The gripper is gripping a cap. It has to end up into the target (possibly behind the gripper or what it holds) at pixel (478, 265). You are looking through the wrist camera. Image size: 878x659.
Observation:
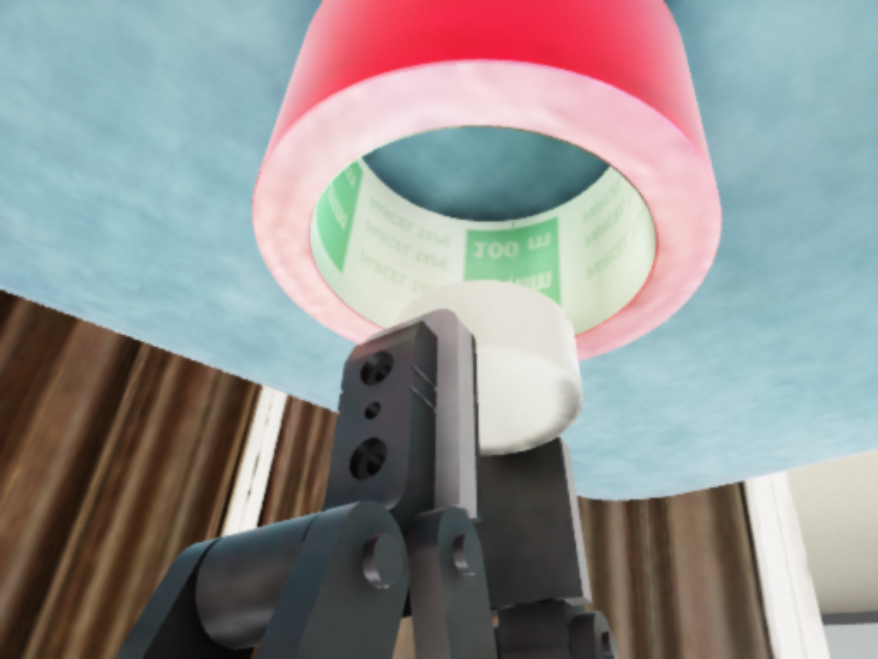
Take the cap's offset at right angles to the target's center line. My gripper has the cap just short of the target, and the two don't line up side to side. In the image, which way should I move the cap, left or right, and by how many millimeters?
Left, 1.5 mm

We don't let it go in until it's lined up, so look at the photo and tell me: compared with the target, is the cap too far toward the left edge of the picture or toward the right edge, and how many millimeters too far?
Toward the right edge, 1.5 mm

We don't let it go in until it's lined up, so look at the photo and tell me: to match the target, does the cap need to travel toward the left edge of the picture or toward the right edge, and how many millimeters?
Toward the left edge, 1.5 mm

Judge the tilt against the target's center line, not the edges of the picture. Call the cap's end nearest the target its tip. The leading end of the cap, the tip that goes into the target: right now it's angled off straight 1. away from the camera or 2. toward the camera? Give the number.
1

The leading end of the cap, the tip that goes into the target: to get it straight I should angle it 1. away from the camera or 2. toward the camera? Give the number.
2

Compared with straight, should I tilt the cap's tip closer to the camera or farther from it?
Closer to the camera.

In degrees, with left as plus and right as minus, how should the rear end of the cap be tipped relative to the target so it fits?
+3°

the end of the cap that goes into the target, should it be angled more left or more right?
right

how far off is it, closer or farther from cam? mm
farther, 9.2 mm
